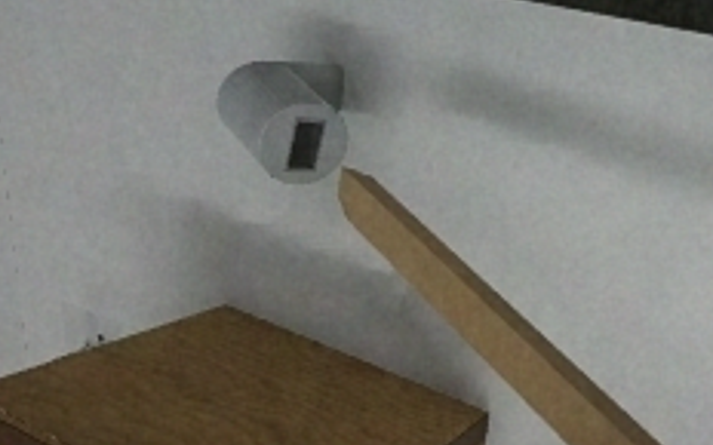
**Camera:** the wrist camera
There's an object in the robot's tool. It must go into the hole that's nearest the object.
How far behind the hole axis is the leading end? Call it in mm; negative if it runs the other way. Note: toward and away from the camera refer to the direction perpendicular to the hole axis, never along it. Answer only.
-6.9
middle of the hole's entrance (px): [305, 145]
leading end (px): [342, 181]
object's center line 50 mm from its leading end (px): [410, 247]
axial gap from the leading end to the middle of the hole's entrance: 40.5 mm
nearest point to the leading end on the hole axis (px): [351, 191]
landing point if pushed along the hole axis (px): [295, 134]
